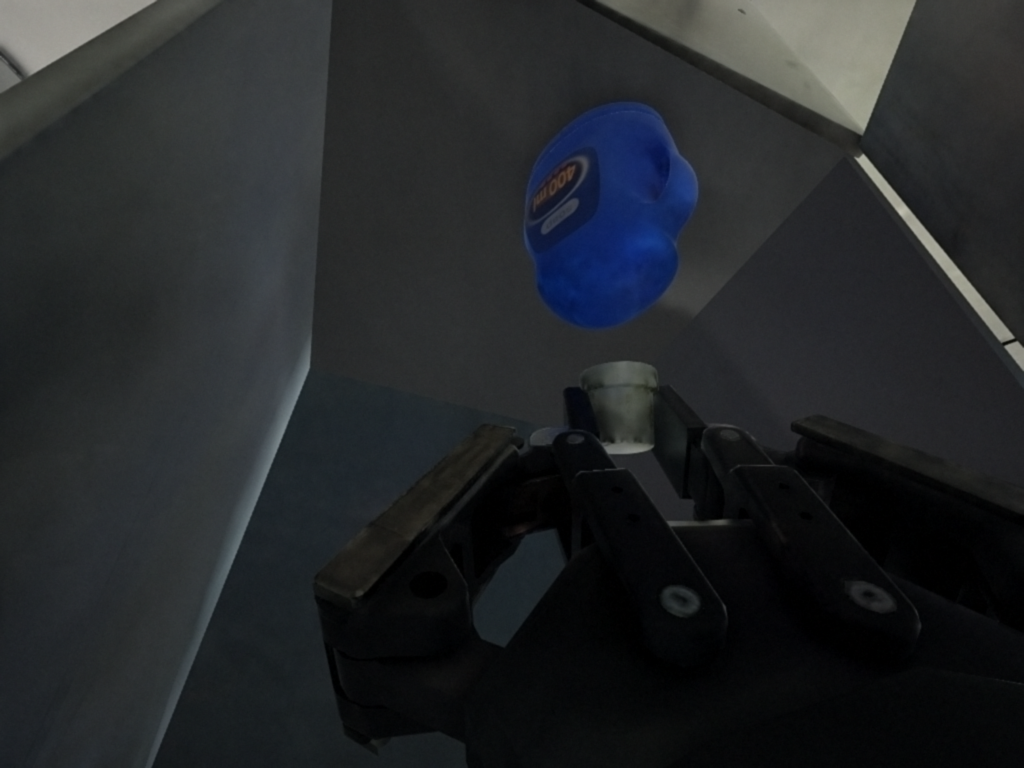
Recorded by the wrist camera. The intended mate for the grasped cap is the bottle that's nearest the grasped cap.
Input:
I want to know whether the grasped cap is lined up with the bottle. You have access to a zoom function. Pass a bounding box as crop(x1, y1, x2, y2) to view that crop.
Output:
crop(480, 260, 710, 490)
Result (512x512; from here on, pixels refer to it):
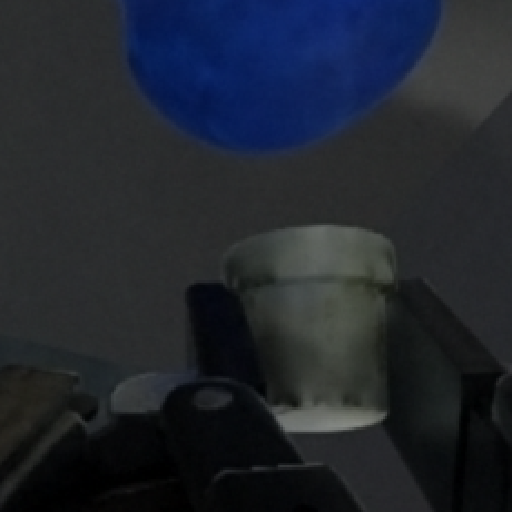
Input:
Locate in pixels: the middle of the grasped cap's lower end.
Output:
(306, 256)
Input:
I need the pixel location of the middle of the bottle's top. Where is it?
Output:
(301, 106)
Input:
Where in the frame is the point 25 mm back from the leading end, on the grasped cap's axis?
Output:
(319, 420)
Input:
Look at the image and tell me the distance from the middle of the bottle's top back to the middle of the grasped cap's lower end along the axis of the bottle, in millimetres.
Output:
27.0 mm
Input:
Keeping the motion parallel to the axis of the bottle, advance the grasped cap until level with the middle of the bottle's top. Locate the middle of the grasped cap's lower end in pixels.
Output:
(290, 129)
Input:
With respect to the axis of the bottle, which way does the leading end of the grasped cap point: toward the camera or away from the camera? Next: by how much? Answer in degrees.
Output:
Toward, 19°
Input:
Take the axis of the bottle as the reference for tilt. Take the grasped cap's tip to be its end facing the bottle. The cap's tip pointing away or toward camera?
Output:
toward
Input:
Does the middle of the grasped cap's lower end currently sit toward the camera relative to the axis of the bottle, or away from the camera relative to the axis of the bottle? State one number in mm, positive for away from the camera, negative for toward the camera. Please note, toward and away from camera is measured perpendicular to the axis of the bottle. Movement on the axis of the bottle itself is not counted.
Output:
+4.8
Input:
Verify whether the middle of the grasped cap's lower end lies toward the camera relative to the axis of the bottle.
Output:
No
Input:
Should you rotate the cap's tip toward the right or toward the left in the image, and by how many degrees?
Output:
Toward the left, 3°
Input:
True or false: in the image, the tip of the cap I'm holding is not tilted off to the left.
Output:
True
